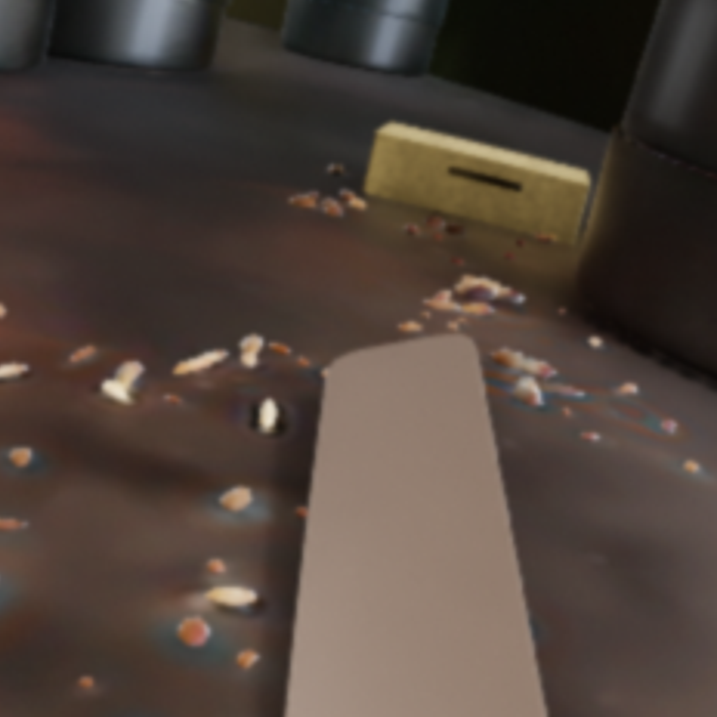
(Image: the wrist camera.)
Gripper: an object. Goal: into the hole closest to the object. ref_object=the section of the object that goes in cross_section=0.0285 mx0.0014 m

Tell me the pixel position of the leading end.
x=400, y=344
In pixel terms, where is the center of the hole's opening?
x=485, y=179
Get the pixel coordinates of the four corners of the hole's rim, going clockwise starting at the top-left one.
x=449, y=166, x=523, y=184, x=521, y=192, x=447, y=173
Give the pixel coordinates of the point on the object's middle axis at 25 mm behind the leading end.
x=402, y=407
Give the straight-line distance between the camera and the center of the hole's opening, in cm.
41.8 cm
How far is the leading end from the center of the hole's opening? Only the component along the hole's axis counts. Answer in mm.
Unclear from nearly end-on: roughly 191 to 234 mm. A look from the side would settle it.
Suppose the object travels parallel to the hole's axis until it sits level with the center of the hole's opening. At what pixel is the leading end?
x=480, y=171
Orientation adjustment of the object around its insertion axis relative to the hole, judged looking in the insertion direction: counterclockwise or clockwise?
clockwise
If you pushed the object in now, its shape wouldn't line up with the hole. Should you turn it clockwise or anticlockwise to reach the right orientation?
Turn it clockwise.
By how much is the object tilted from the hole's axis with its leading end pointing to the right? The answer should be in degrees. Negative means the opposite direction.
-8
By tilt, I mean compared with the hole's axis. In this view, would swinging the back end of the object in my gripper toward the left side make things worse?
No
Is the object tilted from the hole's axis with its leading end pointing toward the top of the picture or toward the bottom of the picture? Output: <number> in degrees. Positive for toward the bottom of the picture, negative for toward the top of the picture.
-7
